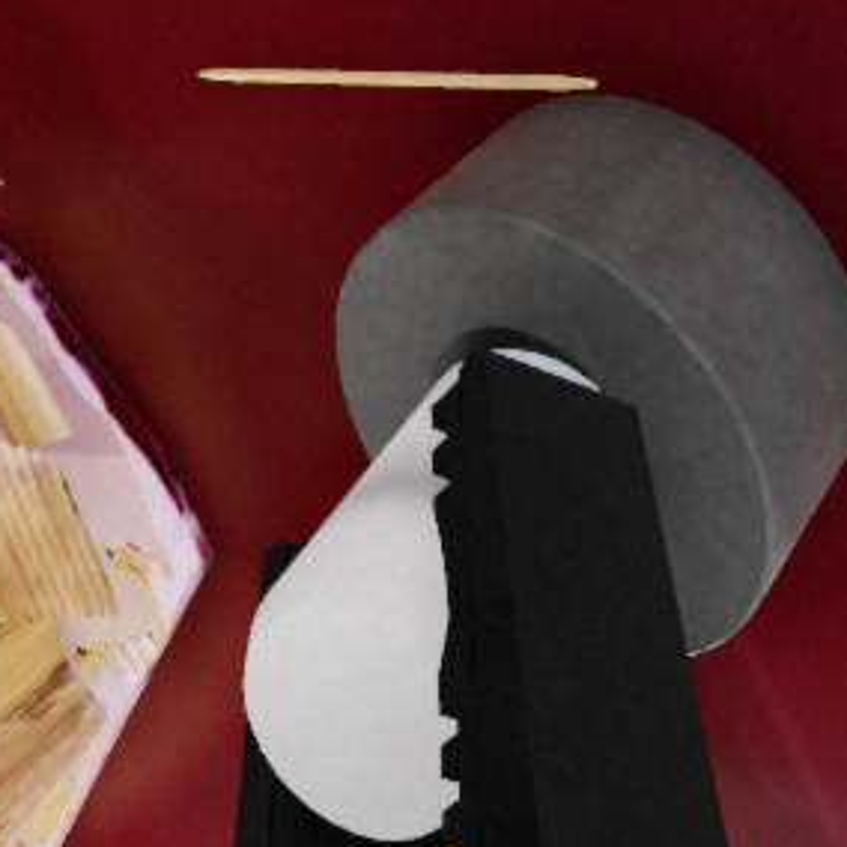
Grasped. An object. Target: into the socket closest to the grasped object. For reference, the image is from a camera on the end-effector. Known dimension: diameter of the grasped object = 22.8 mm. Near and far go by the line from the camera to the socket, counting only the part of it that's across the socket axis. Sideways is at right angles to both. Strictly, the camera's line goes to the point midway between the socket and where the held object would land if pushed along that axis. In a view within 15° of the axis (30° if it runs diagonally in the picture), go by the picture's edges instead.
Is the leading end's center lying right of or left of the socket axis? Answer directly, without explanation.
Right
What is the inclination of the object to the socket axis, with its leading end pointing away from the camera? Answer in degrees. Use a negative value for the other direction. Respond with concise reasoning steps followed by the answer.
Leading end at [531, 464]
30 mm back along its center line: [367, 703]
If it were straight, that would be at [314, 722]
The difference has a component of 42.6 px toward the camera
At about 6.84 px/mm, that's 42.6 / 6.84 = 6.2 mm
Its rear end leans asin(6.2 / 30) = 12° that way, so its leading end points away from the camera
=> 12
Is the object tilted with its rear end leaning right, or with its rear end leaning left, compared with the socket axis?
Right
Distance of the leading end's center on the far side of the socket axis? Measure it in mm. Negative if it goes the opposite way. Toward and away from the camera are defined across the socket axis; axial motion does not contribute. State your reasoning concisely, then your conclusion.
Leading end at [531, 464], socket at [534, 441]
Gap along the axis ≈ 9.0 mm
Pushed straight in, it lands at [582, 403]
Its miss has a component of 61.1 px toward the camera
Scale that way ≈ 6.59 px/mm
Offset = 61.1 / 6.59 = 9.3 mm
=> -9.3
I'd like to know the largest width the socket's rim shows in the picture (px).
266 px
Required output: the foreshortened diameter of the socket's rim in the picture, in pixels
164 px
